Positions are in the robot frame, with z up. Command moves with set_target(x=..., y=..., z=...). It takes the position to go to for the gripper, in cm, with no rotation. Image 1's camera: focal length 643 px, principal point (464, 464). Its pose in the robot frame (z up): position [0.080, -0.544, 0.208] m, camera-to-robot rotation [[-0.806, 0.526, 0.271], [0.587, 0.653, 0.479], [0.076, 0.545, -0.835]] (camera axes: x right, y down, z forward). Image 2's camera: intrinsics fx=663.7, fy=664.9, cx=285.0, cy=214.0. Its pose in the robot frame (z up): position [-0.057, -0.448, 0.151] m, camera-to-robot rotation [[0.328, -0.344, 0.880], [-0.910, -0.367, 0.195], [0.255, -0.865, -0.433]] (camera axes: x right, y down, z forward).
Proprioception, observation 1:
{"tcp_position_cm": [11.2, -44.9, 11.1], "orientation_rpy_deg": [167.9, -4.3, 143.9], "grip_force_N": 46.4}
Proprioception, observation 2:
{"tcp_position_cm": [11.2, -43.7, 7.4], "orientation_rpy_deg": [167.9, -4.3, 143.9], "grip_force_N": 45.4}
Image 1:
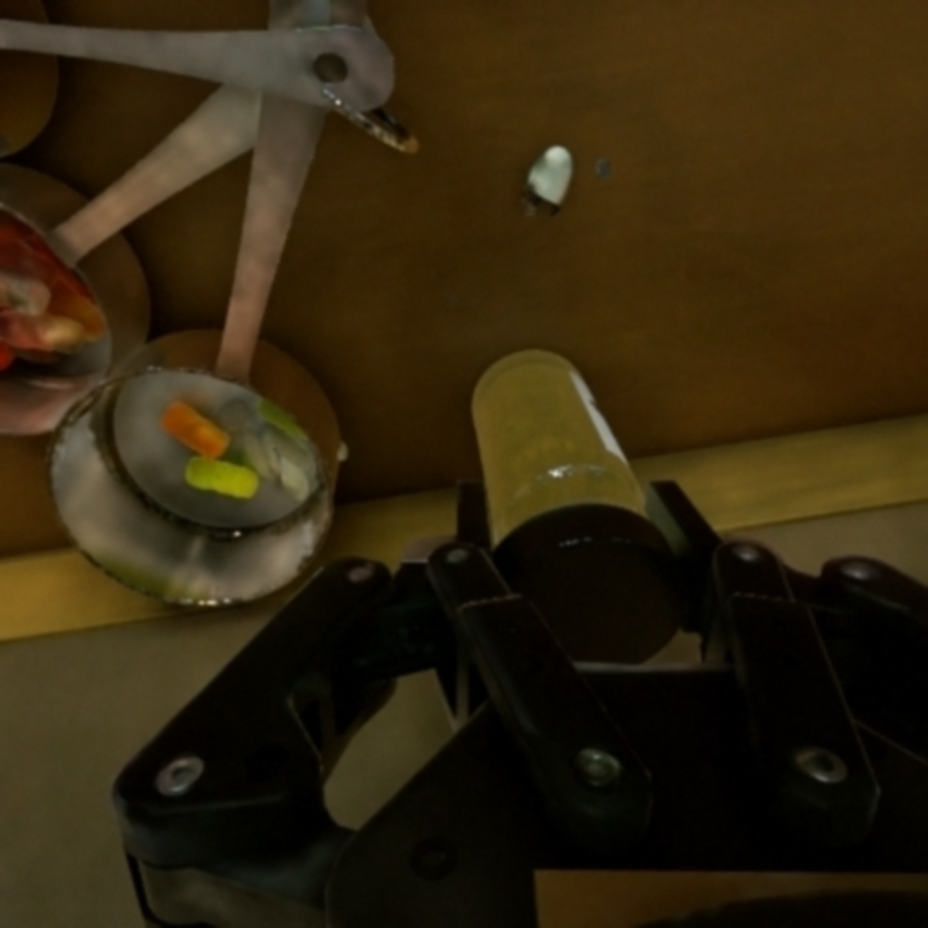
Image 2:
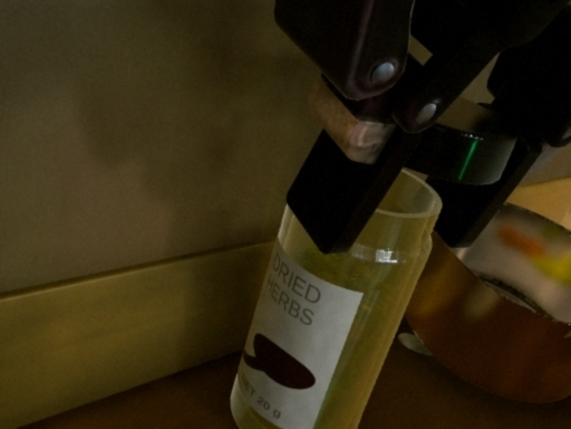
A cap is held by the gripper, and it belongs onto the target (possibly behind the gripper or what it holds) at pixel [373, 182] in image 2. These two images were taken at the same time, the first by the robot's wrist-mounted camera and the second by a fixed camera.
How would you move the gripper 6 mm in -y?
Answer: set_target(x=11.2, y=-44.3, z=7.4)
